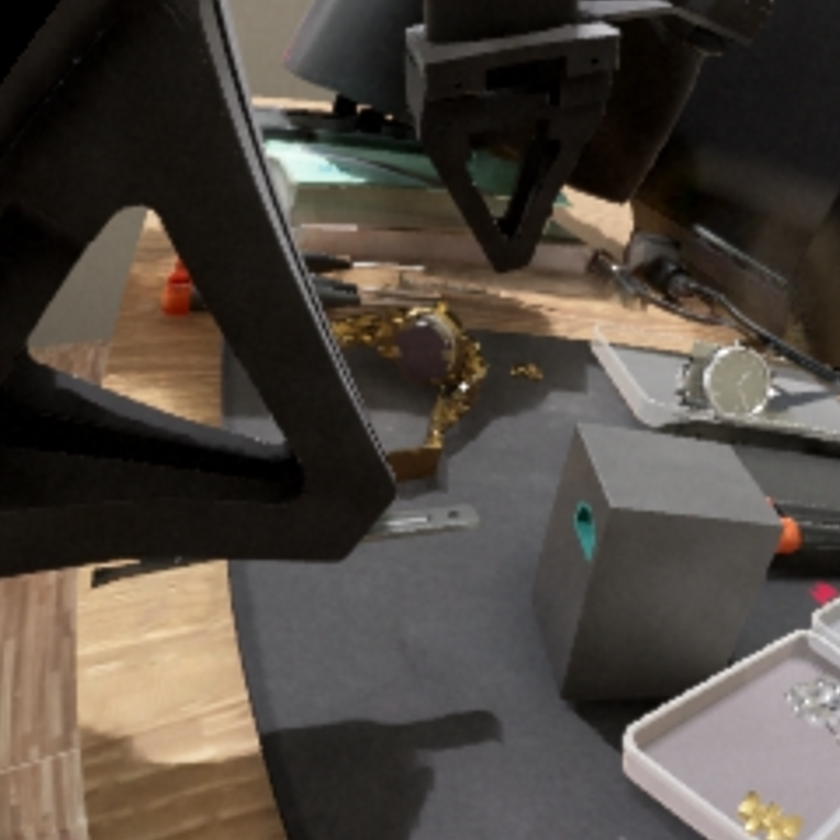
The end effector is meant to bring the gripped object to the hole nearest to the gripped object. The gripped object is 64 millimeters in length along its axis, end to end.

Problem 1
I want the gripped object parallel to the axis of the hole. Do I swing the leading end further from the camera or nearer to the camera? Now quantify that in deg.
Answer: 8° nearer
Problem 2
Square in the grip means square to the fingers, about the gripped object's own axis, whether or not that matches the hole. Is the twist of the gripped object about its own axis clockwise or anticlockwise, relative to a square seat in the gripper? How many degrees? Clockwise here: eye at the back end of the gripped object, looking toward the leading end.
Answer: Hard to tell from this view: probably between 2° clockwise and 35° anticlockwise. I'd look again from closer, or from another side.
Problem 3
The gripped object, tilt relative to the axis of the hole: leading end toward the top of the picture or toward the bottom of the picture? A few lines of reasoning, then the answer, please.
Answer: Leading end at (477, 515)
50 mm back along its center line: (176, 560)
If it were straight, that would be at (180, 506)
The difference has a component of 53.1 px toward the bottom of the picture
At about 7.14 px/mm, that's 53.1 / 7.14 = 7.4 mm
Its back end leans asin(7.4 / 50) = 9° that way, so its leading end points toward the top of the picture
=> up
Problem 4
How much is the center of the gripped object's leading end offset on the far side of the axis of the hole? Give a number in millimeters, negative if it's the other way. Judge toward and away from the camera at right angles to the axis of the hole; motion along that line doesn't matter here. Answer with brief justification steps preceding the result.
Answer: Leading end at (477, 515), hole at (585, 525)
Gap along the axis ≈ 19.9 mm
Pushed straight in, it lands at (589, 523)
Its miss has a component of 3.4 px nearer to the camera
Scale that way ≈ 1.73 px/mm
Offset = 3.4 / 1.73 = 2.0 mm
=> -2.0
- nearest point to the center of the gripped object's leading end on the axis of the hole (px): (475, 517)
